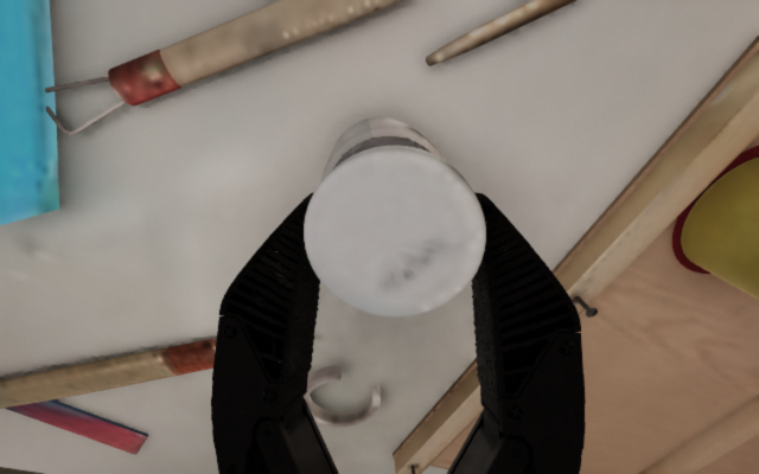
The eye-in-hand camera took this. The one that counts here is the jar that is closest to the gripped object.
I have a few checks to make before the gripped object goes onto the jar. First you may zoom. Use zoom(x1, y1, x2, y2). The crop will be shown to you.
zoom(230, 20, 540, 330)
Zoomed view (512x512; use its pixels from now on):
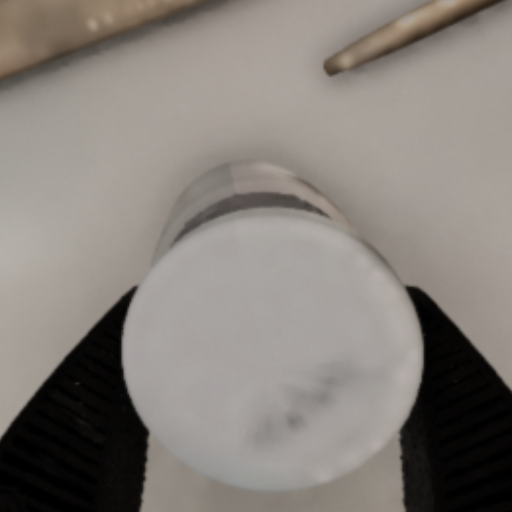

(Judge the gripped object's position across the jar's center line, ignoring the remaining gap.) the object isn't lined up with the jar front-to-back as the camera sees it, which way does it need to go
forward, toward the camera

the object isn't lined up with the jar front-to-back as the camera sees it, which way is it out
back, away from the camera

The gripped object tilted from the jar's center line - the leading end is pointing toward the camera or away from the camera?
away

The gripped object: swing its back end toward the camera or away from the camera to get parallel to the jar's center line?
away

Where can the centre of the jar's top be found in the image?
(263, 307)

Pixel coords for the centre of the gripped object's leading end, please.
(270, 350)

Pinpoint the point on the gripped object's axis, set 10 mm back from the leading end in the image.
(268, 370)

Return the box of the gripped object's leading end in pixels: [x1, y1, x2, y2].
[134, 206, 414, 465]

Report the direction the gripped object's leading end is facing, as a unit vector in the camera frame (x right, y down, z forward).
[0.09, -0.41, 0.91]

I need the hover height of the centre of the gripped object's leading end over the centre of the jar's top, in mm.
20.1 mm

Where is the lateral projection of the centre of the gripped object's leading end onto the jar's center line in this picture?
(271, 341)

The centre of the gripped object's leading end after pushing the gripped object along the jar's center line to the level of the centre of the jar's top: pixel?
(262, 315)

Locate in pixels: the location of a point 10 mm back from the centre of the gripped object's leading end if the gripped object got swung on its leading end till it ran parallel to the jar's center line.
(276, 373)

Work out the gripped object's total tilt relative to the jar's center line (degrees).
9 degrees
